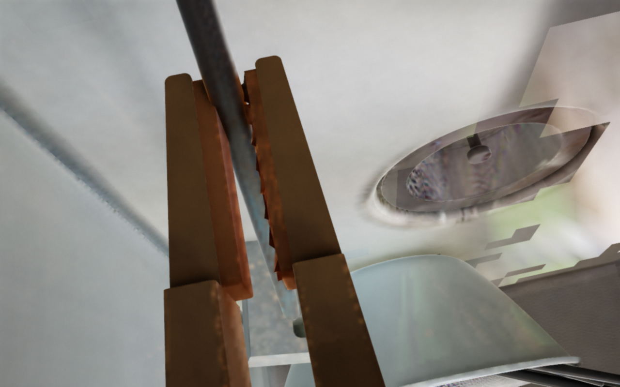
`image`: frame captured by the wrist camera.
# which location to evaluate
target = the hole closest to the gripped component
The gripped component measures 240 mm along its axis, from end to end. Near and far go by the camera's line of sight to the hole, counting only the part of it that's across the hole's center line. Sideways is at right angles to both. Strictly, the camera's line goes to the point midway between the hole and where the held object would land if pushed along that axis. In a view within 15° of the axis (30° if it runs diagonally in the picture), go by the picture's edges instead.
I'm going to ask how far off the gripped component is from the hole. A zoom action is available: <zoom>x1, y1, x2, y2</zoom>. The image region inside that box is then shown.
<zoom>250, 260, 360, 370</zoom>
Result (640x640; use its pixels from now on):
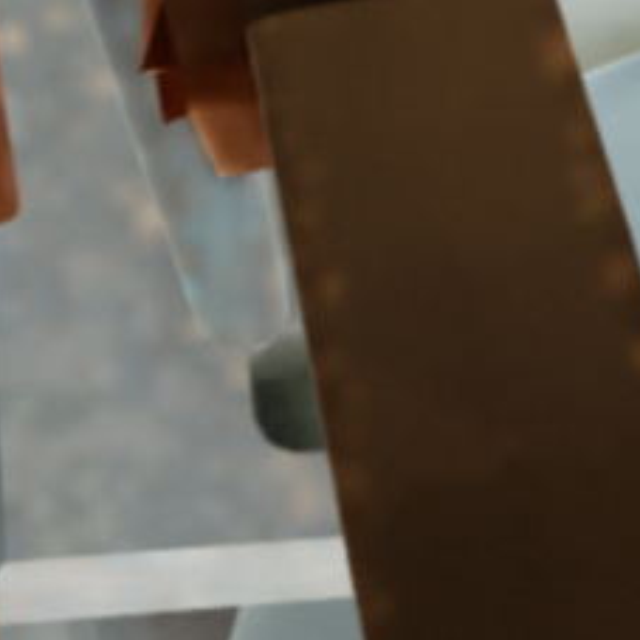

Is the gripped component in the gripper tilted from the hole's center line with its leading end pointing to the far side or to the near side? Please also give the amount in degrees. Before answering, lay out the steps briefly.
Leading end at [241, 296]
50 mm back along its center line: [197, 152]
If it were straight, that would be at [349, 91]
The difference has a component of 124.6 px to the near side
At about 14.46 px/mm, that's 124.6 / 14.46 = 8.6 mm
Its rear end leans asin(8.6 / 50) = 10° that way, so its leading end points to the far side
Answer: 10 degrees to the far side

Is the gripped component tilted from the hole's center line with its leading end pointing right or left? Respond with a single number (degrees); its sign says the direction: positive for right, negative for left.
+7
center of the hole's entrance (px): [310, 386]
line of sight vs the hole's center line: 17 degrees
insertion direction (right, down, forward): [-0.17, 0.45, 0.88]
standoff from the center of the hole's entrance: 22.2 mm
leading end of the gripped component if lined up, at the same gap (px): [356, 316]
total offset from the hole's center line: 9.2 mm
